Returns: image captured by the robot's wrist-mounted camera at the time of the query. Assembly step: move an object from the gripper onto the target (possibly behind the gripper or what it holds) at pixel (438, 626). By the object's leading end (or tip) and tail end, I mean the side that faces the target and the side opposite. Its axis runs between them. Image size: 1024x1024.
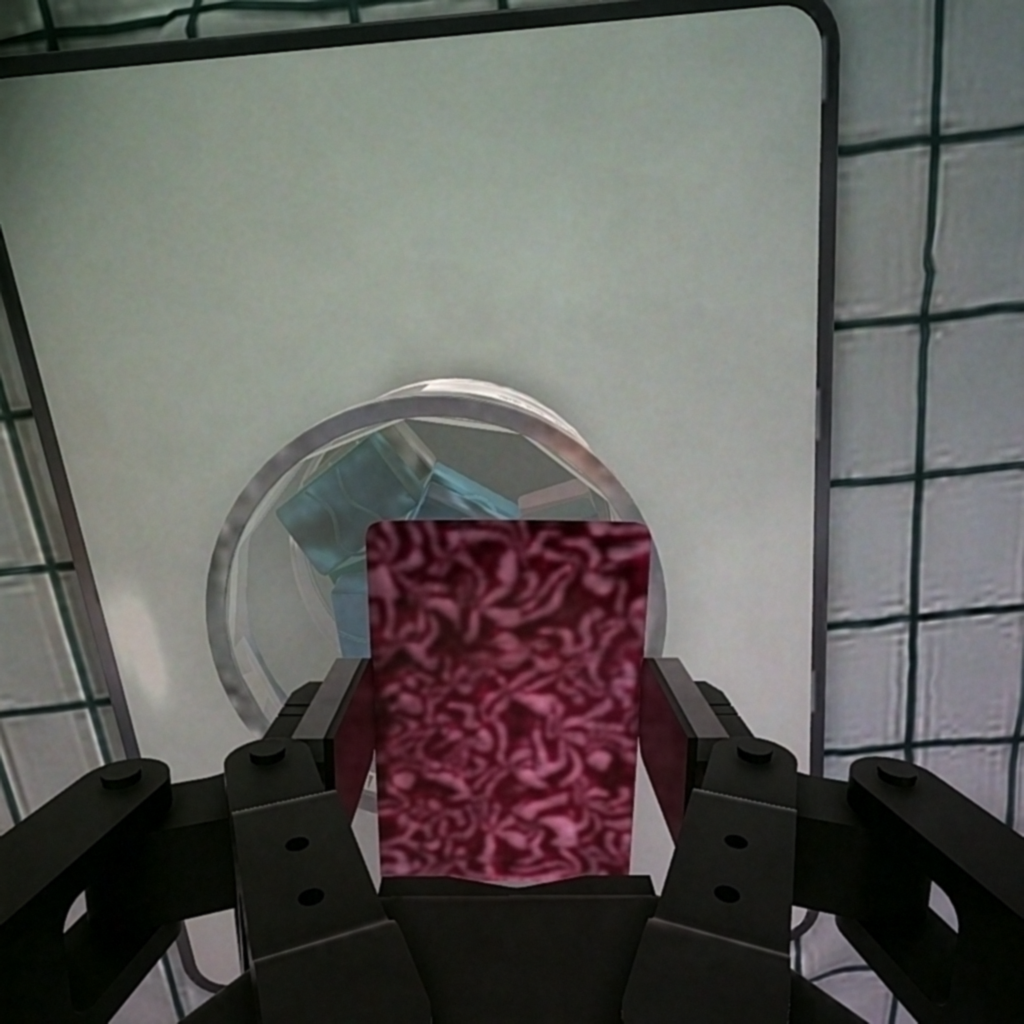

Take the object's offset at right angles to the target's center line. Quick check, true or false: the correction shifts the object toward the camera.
True
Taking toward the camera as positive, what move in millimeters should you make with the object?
14 mm
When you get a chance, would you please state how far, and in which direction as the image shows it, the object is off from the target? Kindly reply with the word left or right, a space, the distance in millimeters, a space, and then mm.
right 15 mm
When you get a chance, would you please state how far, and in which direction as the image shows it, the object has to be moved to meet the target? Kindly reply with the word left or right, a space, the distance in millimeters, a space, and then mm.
left 15 mm
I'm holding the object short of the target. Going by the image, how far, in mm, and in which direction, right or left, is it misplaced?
15 mm, right
